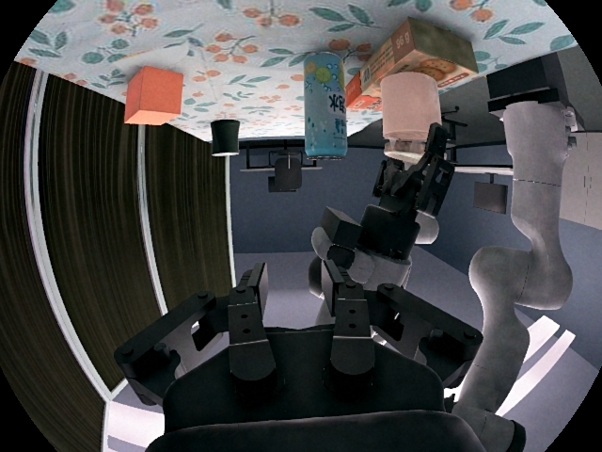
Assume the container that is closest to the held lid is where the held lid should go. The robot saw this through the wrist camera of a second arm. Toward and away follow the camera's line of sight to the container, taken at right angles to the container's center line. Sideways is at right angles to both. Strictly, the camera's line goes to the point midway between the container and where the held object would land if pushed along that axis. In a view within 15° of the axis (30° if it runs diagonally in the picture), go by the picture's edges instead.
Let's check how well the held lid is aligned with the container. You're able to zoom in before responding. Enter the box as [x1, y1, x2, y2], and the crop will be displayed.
[370, 80, 470, 180]
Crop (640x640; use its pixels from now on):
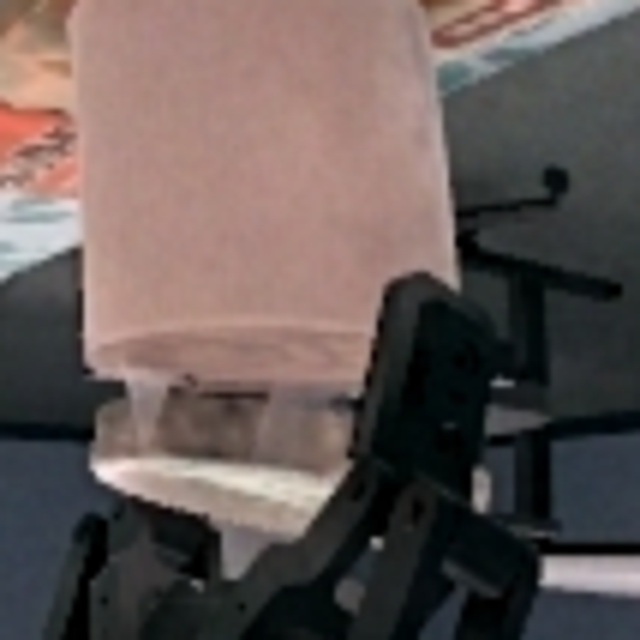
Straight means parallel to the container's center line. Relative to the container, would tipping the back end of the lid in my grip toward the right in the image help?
Yes
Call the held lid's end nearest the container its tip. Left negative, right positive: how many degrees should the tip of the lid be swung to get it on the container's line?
-8°
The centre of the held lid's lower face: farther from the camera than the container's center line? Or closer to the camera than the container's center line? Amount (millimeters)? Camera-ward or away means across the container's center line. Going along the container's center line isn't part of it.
Can't tell exactly from this view: probably between 9 mm closer and 19 mm farther. A closer look or another angle would help.
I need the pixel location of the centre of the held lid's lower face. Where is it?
[294, 448]
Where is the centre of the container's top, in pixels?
[274, 353]
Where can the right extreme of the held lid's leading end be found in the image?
[488, 486]
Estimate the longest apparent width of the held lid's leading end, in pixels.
397
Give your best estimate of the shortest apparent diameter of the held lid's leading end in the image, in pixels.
75
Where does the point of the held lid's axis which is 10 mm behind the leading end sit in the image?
[288, 497]
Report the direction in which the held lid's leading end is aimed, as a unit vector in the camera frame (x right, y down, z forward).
[0.13, -0.97, -0.22]
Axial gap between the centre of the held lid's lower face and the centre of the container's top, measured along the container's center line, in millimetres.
19 mm
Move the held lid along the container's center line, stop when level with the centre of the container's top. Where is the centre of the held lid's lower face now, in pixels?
[291, 356]
